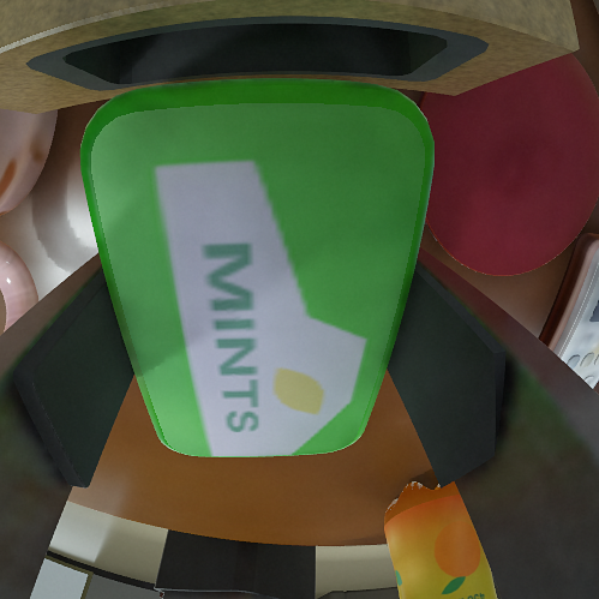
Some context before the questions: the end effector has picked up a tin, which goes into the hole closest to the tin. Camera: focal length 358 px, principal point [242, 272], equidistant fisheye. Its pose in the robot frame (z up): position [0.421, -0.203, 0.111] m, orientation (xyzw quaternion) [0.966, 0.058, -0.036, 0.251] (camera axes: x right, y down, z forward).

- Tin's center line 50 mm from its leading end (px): [260, 338]
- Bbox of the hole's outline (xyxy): [53, 39, 457, 86]
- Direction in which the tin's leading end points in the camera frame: [-0.04, -0.85, -0.52]
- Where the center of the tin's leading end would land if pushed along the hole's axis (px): [255, 52]
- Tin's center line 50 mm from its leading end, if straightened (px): [260, 381]
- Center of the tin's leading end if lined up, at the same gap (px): [254, 78]
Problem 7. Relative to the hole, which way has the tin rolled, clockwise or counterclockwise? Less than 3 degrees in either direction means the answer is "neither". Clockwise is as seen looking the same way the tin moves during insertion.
Clockwise
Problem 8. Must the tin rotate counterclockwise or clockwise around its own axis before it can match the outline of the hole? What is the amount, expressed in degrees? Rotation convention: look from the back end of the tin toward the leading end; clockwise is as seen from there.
Counterclockwise, 5 degrees
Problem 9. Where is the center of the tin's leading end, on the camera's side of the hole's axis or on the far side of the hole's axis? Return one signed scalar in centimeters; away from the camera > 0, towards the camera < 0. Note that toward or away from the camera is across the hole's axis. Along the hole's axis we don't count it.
0.0
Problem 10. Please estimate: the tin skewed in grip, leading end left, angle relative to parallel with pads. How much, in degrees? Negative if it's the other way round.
0
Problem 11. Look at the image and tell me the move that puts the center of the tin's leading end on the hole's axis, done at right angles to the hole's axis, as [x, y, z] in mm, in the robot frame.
[-0.3, 0.0, 0.1]
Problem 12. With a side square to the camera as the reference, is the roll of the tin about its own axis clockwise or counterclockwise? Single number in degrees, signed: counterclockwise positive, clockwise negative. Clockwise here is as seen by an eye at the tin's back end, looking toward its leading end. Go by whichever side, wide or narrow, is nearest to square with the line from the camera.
-1
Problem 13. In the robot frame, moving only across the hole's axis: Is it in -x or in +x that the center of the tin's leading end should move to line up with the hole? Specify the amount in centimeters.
0.0 cm
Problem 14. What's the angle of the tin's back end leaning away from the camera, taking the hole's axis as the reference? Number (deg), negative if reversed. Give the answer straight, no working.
16
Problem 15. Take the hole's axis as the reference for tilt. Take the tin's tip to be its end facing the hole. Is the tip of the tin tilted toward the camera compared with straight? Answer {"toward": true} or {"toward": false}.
{"toward": true}
